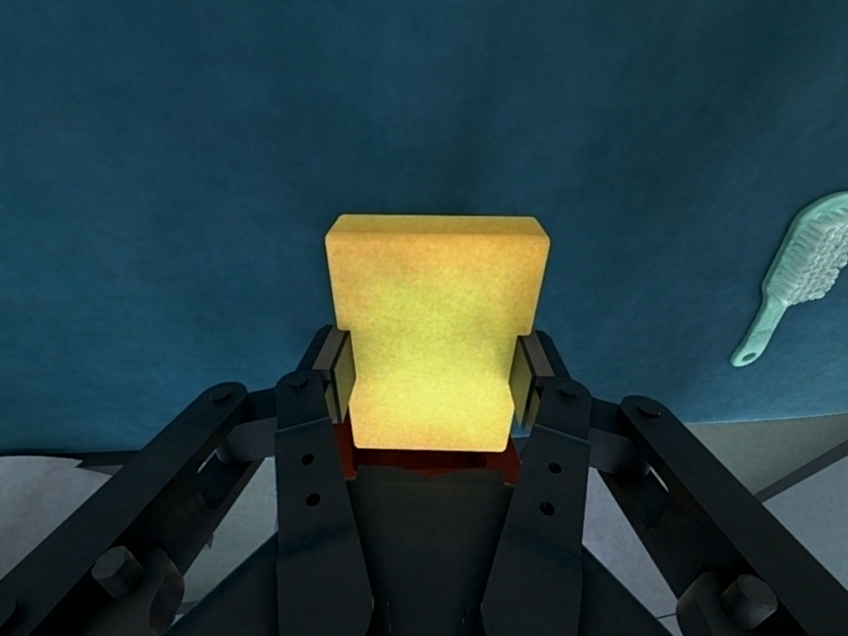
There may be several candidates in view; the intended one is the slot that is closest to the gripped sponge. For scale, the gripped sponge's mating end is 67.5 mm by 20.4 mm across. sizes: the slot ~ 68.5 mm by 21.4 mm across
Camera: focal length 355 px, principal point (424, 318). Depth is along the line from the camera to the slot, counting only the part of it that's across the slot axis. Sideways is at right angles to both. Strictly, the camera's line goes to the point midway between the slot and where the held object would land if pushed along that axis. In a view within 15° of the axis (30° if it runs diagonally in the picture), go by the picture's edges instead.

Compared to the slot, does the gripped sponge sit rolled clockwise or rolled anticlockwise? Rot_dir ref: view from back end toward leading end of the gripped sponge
Clockwise

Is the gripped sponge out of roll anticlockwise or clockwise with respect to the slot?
Clockwise

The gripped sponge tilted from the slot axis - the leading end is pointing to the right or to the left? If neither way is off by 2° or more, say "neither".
Right

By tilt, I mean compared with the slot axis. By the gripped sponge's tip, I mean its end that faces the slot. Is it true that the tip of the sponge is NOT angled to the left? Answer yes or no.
yes

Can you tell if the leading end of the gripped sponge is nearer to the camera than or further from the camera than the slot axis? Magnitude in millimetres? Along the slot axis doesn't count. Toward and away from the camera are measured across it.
Nearer, 1.2 mm

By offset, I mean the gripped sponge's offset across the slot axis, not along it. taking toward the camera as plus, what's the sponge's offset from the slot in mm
+1.2 mm
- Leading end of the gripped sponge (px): (429, 432)
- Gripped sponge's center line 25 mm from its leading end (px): (430, 394)
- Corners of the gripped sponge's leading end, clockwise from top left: (362, 414), (499, 417), (505, 453), (354, 449)
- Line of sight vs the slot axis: 34°
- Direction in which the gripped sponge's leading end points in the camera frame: [0.01, 0.83, 0.56]
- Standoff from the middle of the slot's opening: 16.0 mm
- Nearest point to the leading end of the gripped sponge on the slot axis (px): (431, 430)
